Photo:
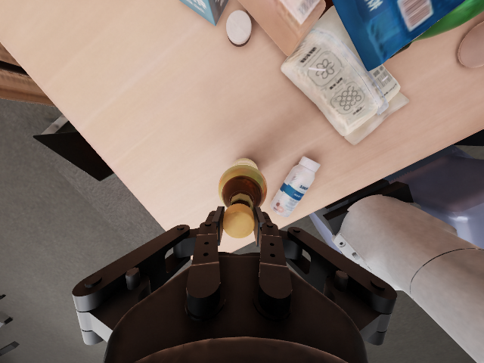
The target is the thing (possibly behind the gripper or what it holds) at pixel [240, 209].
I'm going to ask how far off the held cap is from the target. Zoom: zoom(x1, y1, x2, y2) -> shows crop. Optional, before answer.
zoom(180, 160, 280, 260)
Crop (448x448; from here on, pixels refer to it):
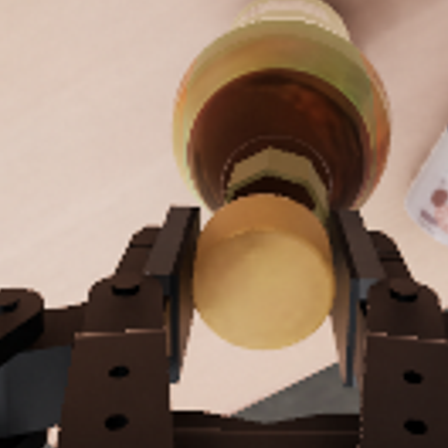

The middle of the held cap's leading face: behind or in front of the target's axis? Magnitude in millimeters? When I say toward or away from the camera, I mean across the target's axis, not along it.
Behind, 7.7 mm

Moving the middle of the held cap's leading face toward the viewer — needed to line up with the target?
Yes

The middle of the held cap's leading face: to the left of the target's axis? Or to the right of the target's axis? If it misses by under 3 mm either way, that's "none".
none

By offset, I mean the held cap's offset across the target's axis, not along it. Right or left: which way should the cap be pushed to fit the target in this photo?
It should be pushed to the right.

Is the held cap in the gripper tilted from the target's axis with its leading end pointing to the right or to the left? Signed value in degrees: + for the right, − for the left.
-4

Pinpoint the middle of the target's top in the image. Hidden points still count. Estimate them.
[273, 219]

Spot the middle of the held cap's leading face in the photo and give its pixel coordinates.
[263, 252]

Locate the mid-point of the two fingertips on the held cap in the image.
[264, 258]

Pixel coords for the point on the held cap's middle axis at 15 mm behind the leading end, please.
[263, 290]

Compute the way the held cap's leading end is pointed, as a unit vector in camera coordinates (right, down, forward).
[-0.02, -0.30, 0.95]

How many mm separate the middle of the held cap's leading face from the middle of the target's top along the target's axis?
2.3 mm

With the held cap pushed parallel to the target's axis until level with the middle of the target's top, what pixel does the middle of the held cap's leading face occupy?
[264, 247]

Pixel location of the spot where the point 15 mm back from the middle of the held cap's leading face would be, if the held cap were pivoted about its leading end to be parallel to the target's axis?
[258, 289]

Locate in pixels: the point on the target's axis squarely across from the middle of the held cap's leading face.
[272, 224]
